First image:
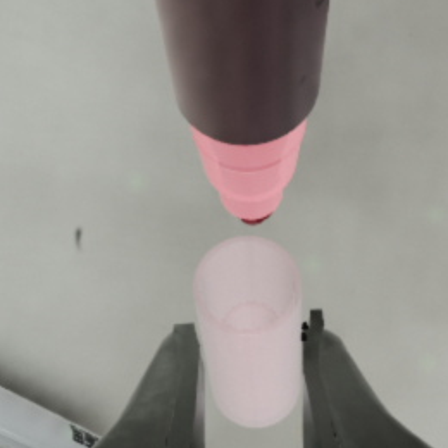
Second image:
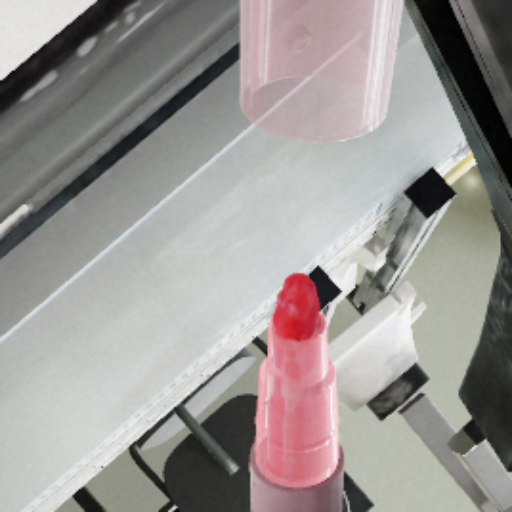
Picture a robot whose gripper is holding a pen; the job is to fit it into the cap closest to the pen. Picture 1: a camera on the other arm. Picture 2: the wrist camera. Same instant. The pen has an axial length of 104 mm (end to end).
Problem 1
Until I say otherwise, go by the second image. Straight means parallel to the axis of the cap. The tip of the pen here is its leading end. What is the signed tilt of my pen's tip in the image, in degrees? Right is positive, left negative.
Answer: -3.3°
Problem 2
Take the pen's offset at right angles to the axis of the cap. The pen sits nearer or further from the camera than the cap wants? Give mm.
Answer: Nearer, 1.5 mm.
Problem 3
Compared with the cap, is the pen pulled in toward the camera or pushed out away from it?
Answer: Pulled in
